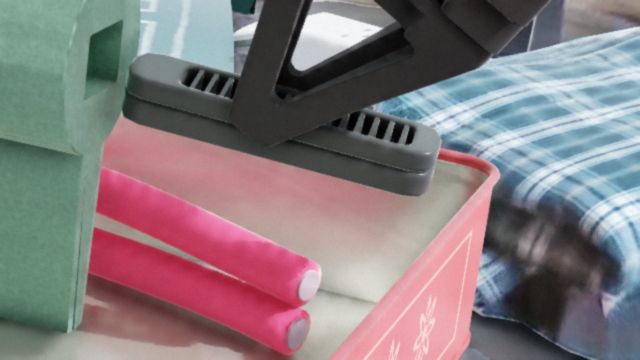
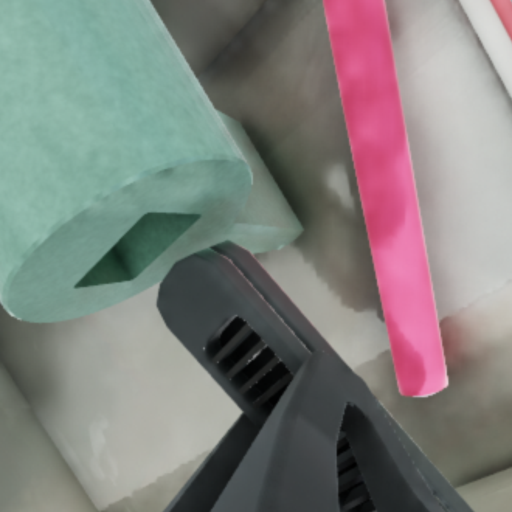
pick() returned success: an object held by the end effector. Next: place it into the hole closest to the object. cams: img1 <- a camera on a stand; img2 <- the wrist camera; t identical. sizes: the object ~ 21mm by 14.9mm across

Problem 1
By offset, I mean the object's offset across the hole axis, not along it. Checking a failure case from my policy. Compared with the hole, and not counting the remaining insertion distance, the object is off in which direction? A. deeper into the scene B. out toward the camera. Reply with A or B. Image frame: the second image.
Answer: A
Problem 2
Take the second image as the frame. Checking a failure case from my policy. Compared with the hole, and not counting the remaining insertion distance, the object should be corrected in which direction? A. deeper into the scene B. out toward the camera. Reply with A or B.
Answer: B
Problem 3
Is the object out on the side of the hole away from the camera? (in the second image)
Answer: Yes
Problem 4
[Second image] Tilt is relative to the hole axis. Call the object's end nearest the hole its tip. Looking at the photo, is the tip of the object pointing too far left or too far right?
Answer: It's pointing too far left.
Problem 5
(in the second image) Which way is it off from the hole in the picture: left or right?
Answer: Right
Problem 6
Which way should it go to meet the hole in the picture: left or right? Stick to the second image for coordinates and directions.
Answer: Left
